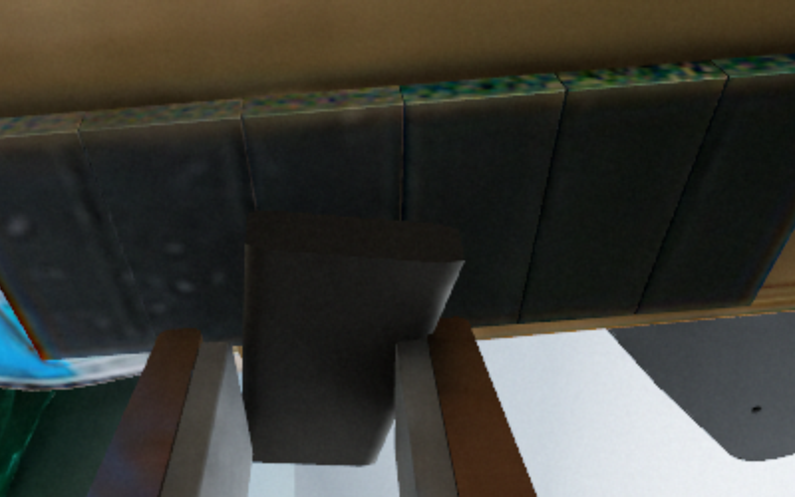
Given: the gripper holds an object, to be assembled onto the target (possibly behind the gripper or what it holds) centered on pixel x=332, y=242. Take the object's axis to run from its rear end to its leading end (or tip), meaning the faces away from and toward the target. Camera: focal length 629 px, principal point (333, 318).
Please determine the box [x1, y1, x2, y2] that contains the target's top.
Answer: [239, 101, 406, 344]
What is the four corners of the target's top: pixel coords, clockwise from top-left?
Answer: (239, 114), (406, 101), (400, 334), (279, 344)
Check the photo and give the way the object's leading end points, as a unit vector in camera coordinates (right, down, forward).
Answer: [-0.02, -0.80, 0.59]
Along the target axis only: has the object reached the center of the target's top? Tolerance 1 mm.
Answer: No
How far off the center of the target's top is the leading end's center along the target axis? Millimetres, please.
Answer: 23.0 mm
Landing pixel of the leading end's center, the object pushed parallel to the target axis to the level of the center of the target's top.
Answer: (317, 227)
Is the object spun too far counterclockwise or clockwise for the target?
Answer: Clockwise
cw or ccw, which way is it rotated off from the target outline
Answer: cw
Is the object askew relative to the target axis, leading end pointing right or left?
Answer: Right
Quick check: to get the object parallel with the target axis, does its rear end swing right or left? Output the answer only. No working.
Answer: Right
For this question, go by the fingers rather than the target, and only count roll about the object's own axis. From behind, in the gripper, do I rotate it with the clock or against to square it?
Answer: against
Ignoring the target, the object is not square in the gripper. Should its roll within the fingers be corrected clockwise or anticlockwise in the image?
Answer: Anticlockwise
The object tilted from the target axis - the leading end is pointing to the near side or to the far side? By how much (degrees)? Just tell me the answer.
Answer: Near side, 8 degrees
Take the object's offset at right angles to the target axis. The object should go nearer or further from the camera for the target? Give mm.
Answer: Further, 2.8 mm.
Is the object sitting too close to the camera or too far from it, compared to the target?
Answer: Too close
